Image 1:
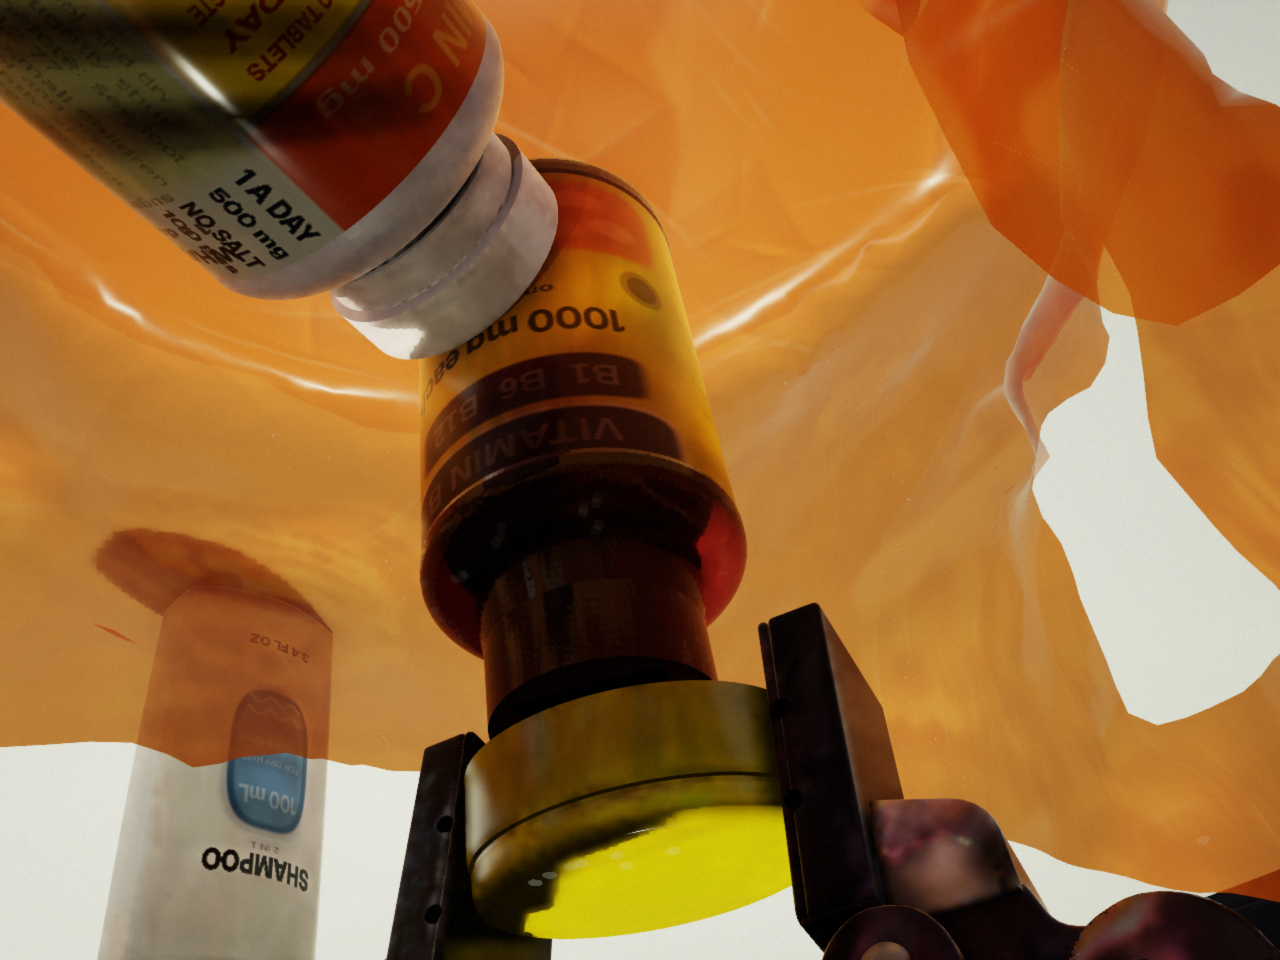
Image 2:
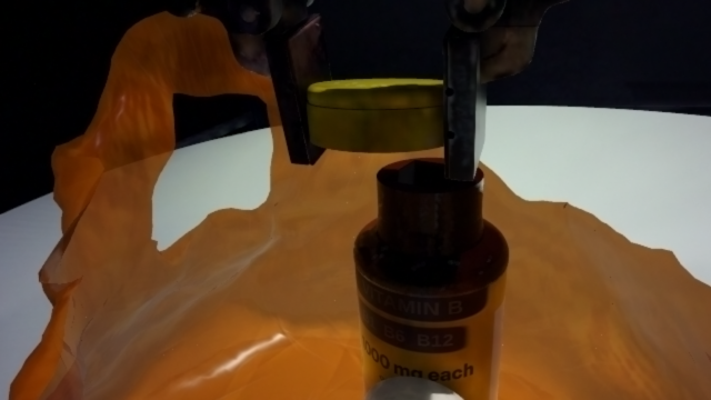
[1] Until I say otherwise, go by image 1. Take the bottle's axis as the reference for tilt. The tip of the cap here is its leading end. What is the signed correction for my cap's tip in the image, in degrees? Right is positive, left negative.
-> 1.9°

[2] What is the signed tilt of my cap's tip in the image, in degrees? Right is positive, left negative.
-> -1.9°

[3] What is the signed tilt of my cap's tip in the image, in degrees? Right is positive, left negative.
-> -1.9°

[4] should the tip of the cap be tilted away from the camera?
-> yes

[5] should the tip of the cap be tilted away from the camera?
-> yes

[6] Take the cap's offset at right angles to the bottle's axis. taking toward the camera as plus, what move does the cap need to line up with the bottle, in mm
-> -17.4 mm

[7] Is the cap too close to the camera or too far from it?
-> Too close

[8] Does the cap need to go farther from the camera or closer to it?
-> Farther from the camera, by 17.4 mm.

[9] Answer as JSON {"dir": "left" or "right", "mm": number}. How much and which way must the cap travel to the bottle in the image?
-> {"dir": "left", "mm": 3.0}

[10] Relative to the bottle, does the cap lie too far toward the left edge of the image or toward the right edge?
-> It lies too far toward the right edge.
